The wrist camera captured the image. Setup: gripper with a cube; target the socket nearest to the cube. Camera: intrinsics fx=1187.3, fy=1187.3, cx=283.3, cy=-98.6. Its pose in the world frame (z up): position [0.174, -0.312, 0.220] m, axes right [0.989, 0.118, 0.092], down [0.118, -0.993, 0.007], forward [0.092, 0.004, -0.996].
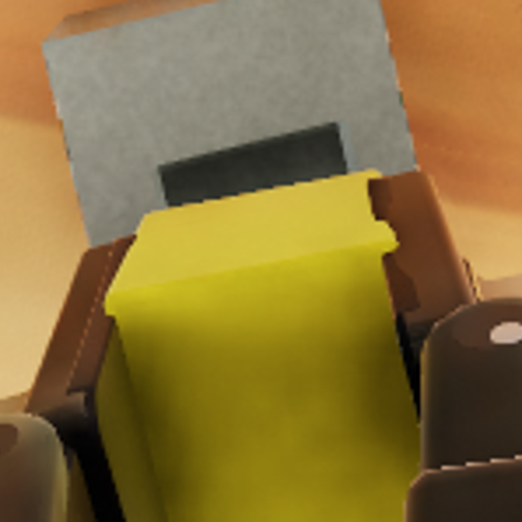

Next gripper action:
Swing the cube's tail end 6° right, pivoting on its leading end. Shift the cube 0.8 mm right and 3.0 mm farther from the camera. Then push it straight in.
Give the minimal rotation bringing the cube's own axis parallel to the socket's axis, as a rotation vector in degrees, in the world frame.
[-2, 6, 0]
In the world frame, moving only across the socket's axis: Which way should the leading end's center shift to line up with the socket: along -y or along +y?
-y
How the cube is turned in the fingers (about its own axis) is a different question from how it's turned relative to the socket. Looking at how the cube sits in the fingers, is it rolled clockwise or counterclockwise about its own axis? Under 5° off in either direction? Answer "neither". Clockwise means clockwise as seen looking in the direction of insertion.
neither
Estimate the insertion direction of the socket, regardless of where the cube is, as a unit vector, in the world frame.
[0.00, 0.00, -1.00]
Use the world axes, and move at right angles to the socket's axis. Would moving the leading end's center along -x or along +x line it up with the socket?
+x
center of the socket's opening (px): (271, 240)
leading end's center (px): (284, 307)
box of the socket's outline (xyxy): [150, 118, 391, 363]
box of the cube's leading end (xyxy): [141, 166, 426, 447]
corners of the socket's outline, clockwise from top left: (150, 167), (347, 118), (391, 312), (196, 363)
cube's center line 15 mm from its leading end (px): (281, 357)
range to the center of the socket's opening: 18.7 cm
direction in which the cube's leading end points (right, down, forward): [0.02, -0.02, 1.00]
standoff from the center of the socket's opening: 36.8 mm
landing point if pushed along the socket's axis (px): (261, 223)
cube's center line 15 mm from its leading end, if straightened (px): (297, 355)
